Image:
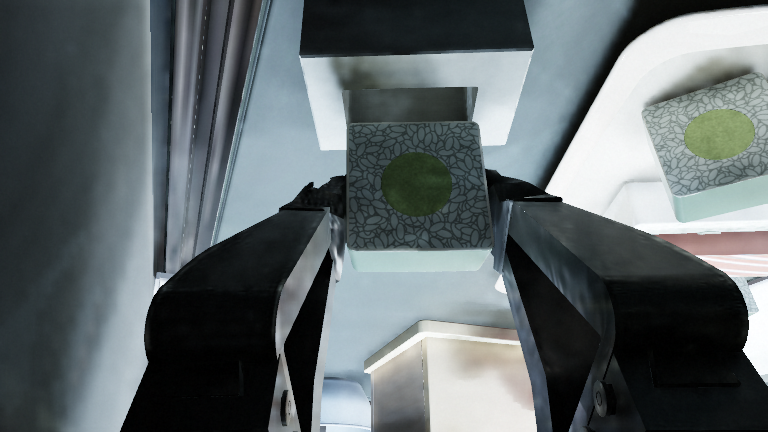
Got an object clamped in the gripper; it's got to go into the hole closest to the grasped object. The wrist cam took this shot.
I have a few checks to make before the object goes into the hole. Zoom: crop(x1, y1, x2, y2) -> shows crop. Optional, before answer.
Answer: crop(210, 20, 500, 310)
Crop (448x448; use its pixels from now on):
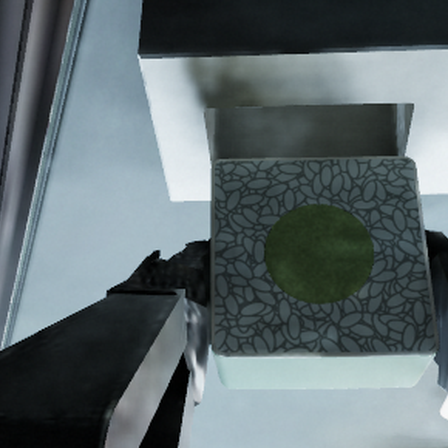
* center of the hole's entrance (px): (307, 146)
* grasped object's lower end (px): (311, 183)
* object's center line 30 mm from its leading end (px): (316, 333)
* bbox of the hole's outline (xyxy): [202, 101, 415, 185]
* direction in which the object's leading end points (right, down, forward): [-0.01, -0.94, 0.34]
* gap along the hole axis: 7.6 mm
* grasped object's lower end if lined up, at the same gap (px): (309, 177)
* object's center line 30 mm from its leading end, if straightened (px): (318, 323)
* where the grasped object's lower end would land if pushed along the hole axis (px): (309, 152)

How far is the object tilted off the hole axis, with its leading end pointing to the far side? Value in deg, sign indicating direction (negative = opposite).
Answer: -9

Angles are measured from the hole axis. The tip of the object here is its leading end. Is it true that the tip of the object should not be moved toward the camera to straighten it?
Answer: Yes

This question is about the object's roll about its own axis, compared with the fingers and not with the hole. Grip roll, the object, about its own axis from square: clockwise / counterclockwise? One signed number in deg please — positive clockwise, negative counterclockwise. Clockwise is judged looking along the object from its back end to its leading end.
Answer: 0

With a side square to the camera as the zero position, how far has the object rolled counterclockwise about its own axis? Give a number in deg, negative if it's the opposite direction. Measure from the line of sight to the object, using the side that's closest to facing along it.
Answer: -3

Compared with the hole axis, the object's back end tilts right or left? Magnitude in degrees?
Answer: left, 1°

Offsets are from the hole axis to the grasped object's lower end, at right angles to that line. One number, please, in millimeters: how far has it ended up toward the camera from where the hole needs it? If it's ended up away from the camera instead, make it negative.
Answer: -1.7 mm

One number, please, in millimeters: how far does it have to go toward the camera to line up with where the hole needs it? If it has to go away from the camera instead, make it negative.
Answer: +1.7 mm

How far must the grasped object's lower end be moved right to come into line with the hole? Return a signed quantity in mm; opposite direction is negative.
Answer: -0.3
